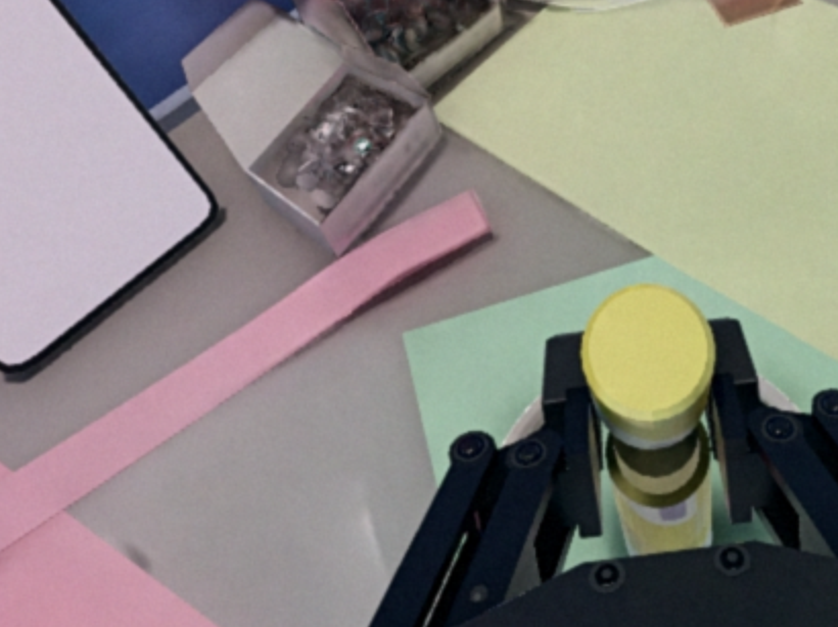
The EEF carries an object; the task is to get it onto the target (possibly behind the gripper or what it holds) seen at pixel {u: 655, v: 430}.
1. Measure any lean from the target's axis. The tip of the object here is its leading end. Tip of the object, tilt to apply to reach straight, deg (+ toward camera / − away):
10°

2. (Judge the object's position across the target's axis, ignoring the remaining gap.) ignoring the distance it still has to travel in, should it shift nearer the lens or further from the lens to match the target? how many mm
nearer the lens, 2.2 mm

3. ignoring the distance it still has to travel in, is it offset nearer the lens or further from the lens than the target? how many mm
further from the lens, 2.2 mm

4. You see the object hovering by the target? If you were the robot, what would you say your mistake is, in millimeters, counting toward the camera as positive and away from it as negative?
-2.2 mm
